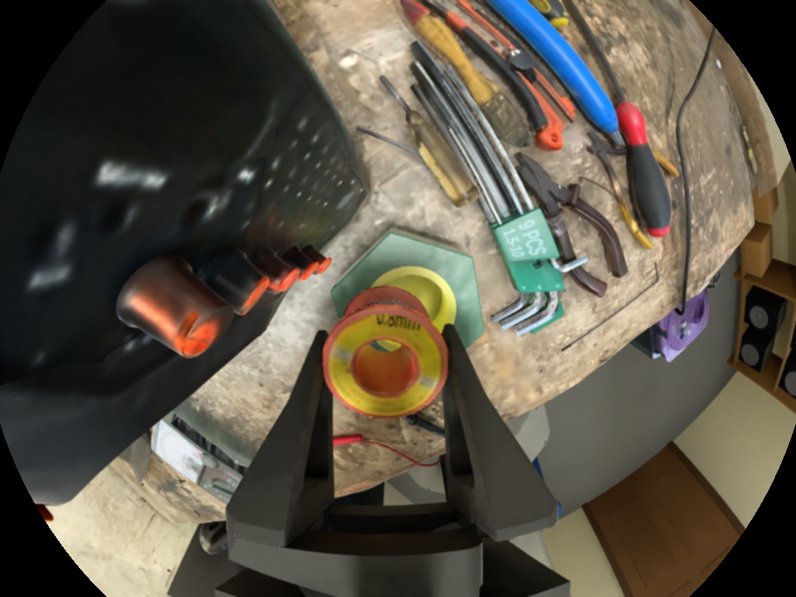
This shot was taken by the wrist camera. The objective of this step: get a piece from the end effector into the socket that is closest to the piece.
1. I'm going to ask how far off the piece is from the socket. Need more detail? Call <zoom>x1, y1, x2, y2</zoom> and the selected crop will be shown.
<zoom>270, 240, 510, 480</zoom>
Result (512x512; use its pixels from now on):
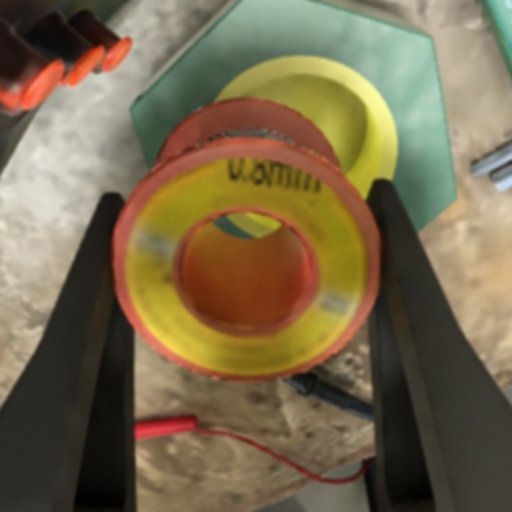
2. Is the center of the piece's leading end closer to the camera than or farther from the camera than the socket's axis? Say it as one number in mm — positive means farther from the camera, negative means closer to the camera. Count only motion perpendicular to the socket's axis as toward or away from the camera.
-1.8
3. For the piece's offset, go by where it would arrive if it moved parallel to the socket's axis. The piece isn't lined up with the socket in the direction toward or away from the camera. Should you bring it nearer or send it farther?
Farther
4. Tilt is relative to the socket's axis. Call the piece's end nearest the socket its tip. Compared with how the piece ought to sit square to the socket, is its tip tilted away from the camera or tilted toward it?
Away from the camera
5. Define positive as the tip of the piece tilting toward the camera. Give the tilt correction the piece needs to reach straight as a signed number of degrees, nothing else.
6
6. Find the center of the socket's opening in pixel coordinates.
[300, 156]
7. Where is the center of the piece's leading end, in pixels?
[247, 194]
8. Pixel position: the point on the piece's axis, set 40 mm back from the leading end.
[242, 264]
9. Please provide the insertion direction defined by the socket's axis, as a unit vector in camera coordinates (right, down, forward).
[-0.01, -0.30, 0.95]
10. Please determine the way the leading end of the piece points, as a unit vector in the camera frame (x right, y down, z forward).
[-0.02, -0.20, 0.98]
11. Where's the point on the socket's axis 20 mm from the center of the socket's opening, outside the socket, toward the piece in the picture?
[303, 184]
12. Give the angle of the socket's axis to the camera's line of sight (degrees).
21 deg
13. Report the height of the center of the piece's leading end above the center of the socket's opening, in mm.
29.0 mm
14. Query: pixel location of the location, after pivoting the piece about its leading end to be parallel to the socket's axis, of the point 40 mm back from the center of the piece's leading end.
[241, 285]
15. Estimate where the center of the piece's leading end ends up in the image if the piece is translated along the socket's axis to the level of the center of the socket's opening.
[251, 152]
